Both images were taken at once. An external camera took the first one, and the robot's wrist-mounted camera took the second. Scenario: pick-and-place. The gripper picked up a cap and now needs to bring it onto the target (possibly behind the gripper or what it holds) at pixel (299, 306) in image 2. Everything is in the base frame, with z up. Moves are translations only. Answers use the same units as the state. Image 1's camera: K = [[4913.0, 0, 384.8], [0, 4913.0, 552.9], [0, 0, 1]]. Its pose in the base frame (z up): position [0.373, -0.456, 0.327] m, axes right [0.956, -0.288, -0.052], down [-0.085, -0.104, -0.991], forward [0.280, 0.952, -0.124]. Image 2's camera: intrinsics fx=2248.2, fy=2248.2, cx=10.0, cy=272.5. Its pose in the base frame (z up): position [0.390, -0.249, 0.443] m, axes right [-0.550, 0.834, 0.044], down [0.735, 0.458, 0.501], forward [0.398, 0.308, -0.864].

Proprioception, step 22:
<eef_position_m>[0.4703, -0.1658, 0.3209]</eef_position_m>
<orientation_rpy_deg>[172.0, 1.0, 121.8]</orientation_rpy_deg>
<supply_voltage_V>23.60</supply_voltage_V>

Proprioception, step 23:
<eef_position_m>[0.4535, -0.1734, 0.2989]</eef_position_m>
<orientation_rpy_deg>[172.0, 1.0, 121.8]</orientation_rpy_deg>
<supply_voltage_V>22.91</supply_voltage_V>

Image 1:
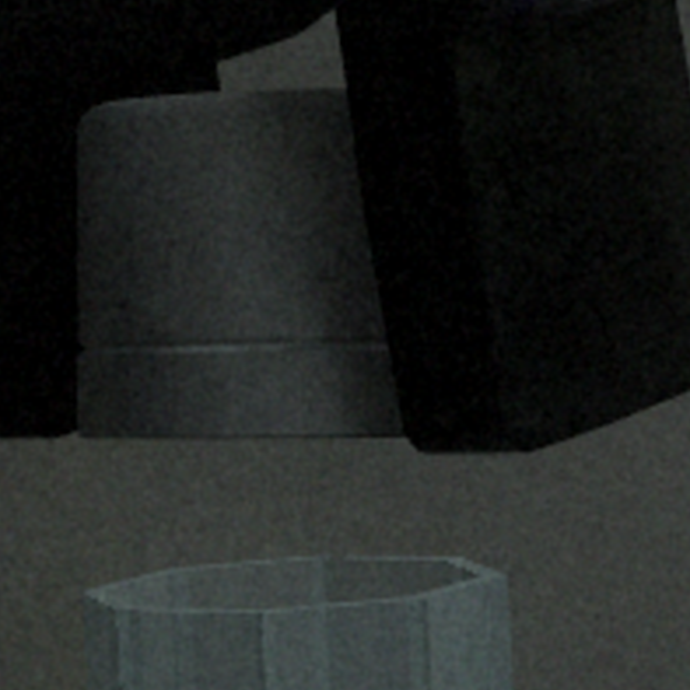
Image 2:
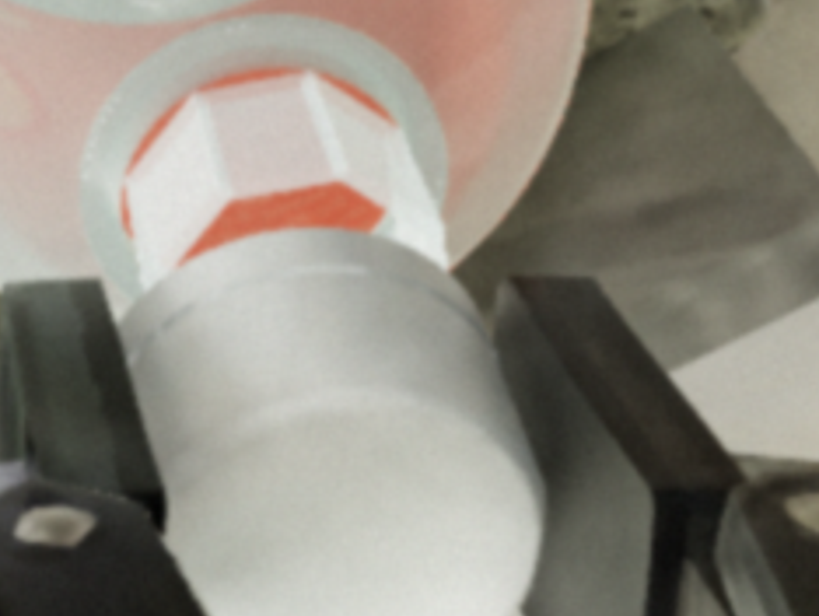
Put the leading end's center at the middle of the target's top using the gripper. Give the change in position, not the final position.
[-0.0030, 0.0003, -0.0086]

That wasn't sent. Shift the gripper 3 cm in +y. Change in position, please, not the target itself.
[0.0000, 0.0300, 0.0000]
